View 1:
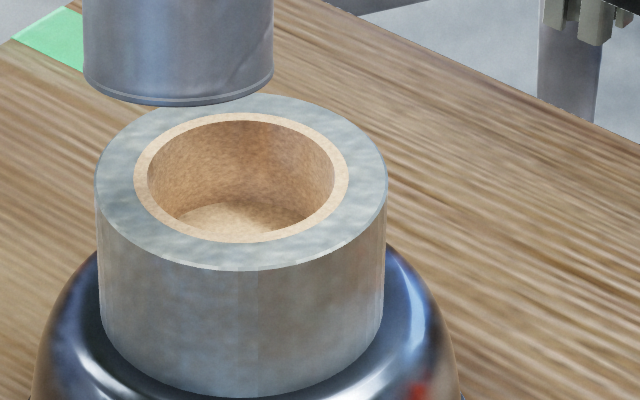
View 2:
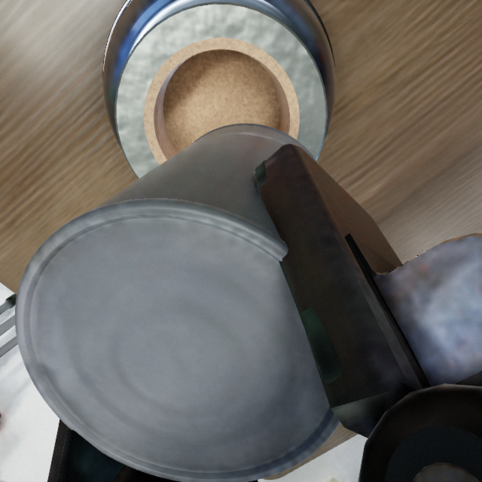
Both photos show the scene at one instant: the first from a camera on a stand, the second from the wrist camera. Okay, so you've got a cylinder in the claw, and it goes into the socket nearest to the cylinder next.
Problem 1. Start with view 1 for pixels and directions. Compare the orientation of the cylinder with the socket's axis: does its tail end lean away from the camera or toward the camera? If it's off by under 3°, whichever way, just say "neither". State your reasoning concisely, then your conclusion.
Leading end at [178, 71]
10 mm back along its center line: [178, 29]
If it were straight, that would be at [177, 34]
The difference has a component of 5.4 px away from the camera
At about 2.52 px/mm, that's 5.4 / 2.52 = 2.1 mm
Its tail end leans asin(2.1 / 10) = 12° that way, so its leading end points toward the camera
So: away

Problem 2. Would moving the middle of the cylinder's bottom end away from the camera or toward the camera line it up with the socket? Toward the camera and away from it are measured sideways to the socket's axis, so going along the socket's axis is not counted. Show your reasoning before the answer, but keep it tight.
Leading end at [178, 71], socket at [241, 175]
Gap along the axis ≈ 35.7 mm
Pushed straight in, it lands at [181, 197]
Its miss has a component of 21.3 px toward the camera
Scale that way ≈ 2.6 px/mm
Offset = 21.3 / 2.6 = 8.2 mm
So: away
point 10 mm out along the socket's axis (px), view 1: [240, 141]
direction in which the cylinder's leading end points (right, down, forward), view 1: [-0.01, 0.90, 0.43]
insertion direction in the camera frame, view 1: [-0.02, 0.79, 0.61]
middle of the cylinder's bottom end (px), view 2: [247, 206]
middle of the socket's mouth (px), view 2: [222, 124]
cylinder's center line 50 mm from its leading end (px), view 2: [200, 308]
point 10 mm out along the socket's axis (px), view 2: [222, 129]
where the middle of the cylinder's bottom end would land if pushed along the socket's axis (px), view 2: [240, 168]

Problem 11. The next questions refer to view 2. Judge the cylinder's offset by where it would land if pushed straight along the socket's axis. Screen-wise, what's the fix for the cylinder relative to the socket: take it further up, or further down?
Take it further up on the screen.

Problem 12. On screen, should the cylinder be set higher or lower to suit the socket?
higher

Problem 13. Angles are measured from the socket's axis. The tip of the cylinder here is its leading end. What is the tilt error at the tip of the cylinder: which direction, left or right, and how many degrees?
Right, 12°

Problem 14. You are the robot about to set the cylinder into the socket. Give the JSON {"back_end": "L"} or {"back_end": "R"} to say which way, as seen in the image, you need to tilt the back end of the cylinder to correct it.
{"back_end": "R"}
